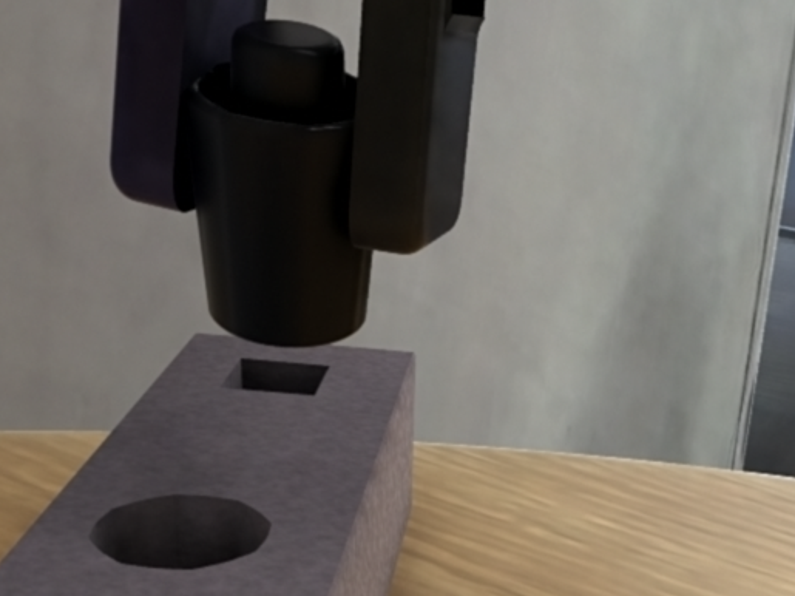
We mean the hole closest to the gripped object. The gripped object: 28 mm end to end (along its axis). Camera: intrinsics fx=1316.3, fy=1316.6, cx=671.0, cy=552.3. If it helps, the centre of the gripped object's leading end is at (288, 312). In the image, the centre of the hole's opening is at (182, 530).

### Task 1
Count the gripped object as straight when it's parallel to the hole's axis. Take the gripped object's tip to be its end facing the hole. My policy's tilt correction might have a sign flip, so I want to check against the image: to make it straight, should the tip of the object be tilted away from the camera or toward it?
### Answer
The tip should be tilted toward the camera.
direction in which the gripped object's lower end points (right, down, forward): [-0.17, 0.79, 0.59]
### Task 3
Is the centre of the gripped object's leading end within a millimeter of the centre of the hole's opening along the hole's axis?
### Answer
no
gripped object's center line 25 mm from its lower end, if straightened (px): (284, 55)
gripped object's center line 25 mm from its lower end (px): (288, 66)
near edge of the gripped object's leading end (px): (292, 350)
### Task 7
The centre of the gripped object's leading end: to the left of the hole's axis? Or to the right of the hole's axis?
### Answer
right
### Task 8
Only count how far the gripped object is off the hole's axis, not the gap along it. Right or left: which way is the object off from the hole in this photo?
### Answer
It's off to the right.
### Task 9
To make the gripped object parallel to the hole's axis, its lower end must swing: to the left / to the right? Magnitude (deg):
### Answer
0°
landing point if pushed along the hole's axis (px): (291, 527)
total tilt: 10°
